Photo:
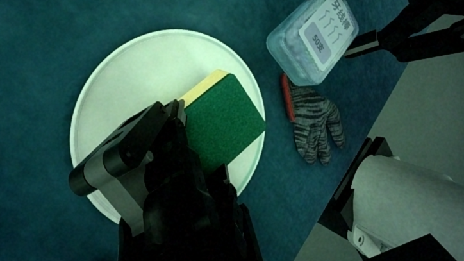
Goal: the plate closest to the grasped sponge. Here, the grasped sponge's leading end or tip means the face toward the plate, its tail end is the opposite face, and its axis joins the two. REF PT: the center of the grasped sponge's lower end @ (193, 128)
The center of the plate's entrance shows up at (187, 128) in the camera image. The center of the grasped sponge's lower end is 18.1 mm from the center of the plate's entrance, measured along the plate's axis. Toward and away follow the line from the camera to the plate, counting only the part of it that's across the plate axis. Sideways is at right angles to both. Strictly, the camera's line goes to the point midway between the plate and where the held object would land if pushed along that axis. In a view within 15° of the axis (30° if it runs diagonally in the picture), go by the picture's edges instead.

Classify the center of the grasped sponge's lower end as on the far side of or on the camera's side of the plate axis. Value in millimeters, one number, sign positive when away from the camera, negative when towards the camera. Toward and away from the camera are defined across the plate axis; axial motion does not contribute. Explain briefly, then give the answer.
Leading end at (193, 128), plate at (187, 128)
Gap along the axis ≈ 18.1 mm
Pushed straight in, it lands at (187, 125)
Its miss has a component of 1.6 px towards the camera
Scale that way ≈ 0.92 px/mm
Offset = 1.6 / 0.92 = 1.7 mm
=> -1.7
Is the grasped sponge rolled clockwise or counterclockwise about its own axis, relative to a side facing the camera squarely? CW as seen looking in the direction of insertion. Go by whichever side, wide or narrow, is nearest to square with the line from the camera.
clockwise
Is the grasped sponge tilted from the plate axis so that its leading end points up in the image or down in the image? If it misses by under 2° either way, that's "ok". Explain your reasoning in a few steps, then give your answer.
Leading end at (193, 128)
30 mm back along its center line: (204, 141)
If it were straight, that would be at (207, 133)
The difference has a component of 8.2 px down in the image
At about 1.26 px/mm, that's 8.2 / 1.26 = 6.5 mm
Its tail end leans asin(6.5 / 30) = 13° that way, so its leading end points up in the image
=> up
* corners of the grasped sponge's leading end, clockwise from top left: (122, 142), (218, 66), (250, 117), (169, 189)
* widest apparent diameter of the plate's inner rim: 203 px
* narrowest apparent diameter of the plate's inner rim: 183 px
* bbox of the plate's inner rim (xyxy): [75, 32, 262, 230]
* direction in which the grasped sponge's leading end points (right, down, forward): [-0.38, -0.17, 0.91]
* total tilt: 13°
